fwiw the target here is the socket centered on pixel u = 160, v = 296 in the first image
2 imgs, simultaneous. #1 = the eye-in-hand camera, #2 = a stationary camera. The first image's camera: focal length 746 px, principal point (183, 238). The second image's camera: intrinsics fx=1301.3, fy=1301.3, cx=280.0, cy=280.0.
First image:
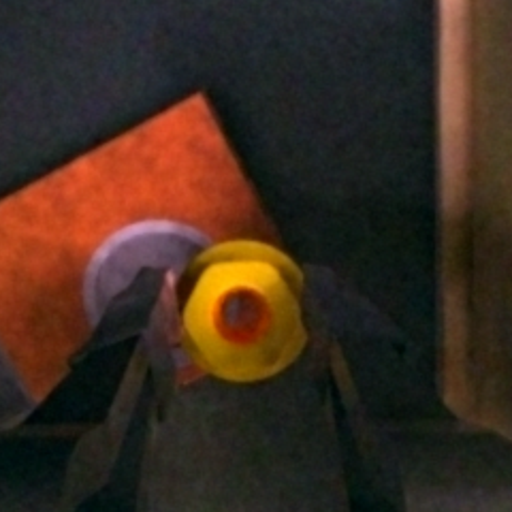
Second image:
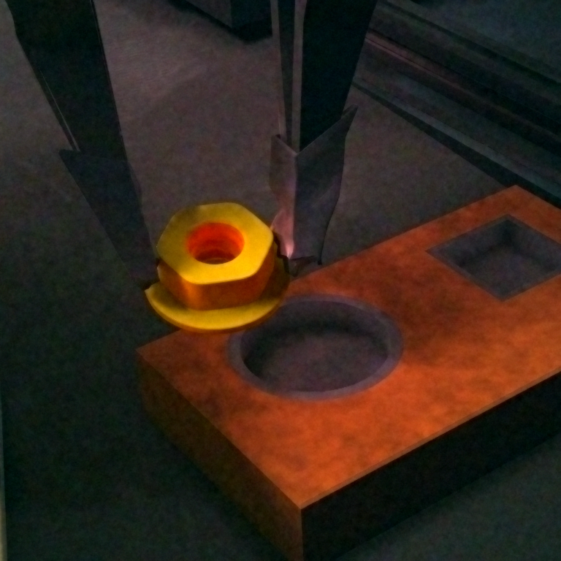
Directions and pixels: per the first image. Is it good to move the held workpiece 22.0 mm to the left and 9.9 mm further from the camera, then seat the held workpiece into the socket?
No. Swing the held workpiece's tail end 3° to the right and 13° further from the camera, pivoting on its leading end. Then make that move, and push it straight in.
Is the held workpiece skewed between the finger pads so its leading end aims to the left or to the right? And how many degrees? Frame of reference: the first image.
0°
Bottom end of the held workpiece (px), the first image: (242, 309)
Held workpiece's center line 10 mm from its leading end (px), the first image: (241, 314)
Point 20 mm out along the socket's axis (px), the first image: (151, 321)
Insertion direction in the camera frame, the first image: [0.08, -0.24, 0.97]
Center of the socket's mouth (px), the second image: (314, 344)
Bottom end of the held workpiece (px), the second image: (217, 279)
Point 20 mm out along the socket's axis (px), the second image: (312, 278)
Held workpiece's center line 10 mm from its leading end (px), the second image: (215, 250)
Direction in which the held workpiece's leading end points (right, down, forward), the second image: [0.00, 0.67, 0.74]
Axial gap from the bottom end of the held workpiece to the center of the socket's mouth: 26.6 mm
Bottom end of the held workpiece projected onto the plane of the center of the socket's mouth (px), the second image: (224, 368)
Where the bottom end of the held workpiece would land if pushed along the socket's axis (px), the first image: (242, 278)
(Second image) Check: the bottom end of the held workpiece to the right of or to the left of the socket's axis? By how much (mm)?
Left, 22.9 mm
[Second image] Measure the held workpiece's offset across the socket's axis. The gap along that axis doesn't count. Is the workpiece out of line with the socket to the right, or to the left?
left
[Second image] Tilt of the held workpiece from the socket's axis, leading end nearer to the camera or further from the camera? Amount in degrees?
Further, 14°
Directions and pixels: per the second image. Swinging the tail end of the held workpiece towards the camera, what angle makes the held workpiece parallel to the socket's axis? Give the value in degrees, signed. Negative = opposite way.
-14
